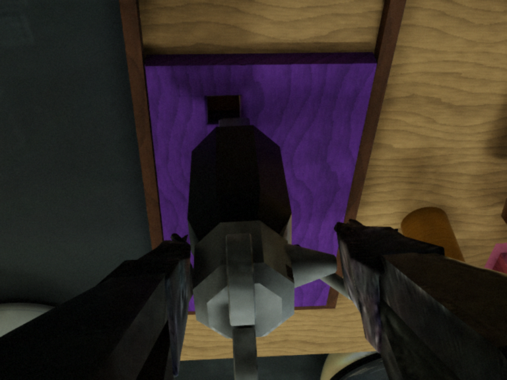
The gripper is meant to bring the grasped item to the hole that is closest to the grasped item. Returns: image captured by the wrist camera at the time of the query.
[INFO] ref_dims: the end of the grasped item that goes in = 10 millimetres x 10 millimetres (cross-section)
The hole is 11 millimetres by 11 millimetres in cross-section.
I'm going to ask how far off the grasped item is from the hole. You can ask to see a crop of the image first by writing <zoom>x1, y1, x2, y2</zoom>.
<zoom>140, 50, 310, 220</zoom>
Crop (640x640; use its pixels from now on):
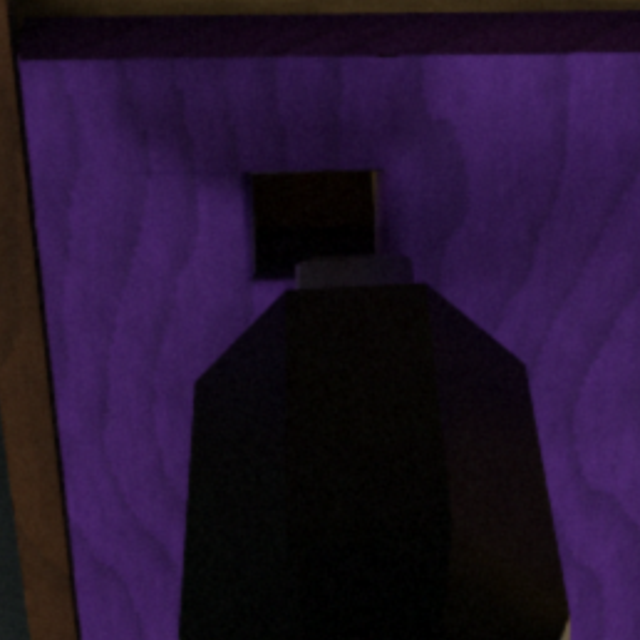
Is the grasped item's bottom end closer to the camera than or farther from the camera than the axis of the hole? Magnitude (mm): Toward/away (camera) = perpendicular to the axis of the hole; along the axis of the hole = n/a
farther, 4.4 mm
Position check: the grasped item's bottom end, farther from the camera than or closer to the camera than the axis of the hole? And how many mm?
farther, 4.4 mm
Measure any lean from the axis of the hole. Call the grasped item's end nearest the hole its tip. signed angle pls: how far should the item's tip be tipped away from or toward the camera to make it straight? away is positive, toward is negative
-12°
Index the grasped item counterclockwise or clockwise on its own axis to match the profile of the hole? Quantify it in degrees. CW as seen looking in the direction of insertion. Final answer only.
clockwise, 3°
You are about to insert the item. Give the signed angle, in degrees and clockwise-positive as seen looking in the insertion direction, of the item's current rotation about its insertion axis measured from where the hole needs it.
-3°
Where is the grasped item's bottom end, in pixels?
[355, 290]
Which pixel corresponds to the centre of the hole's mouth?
[316, 229]
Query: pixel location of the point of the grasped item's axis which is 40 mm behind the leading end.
[369, 541]
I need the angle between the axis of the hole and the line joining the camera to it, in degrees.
38°
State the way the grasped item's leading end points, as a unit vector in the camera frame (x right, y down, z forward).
[-0.05, -0.55, 0.83]
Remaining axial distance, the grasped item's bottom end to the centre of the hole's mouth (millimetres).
3.3 mm
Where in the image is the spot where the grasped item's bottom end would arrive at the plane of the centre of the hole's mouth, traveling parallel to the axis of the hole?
[353, 266]
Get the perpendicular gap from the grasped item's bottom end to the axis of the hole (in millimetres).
5.4 mm
